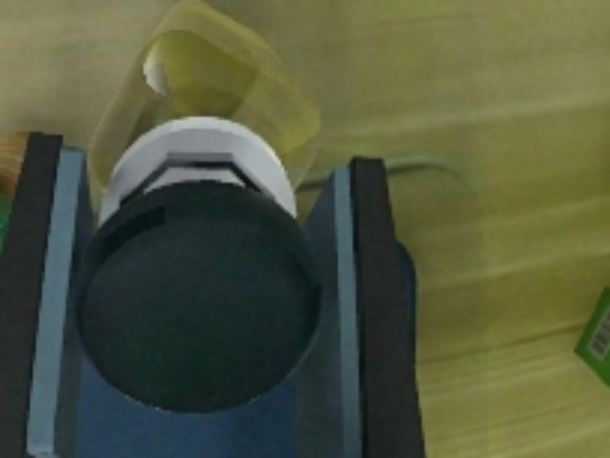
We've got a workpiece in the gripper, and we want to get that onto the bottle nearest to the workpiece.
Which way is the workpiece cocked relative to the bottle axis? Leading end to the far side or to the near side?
near side

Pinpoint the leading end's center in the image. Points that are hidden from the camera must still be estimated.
[197, 289]

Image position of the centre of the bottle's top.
[197, 236]

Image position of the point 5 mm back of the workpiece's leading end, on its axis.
[198, 307]

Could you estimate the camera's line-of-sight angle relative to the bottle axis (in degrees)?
20 degrees

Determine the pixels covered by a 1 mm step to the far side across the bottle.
5.9

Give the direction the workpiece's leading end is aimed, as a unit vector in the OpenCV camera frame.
[-0.06, -0.17, 0.98]

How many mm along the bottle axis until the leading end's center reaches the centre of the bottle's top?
20.5 mm

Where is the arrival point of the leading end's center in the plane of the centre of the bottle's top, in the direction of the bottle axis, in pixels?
[198, 236]

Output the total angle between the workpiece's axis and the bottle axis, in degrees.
4 degrees
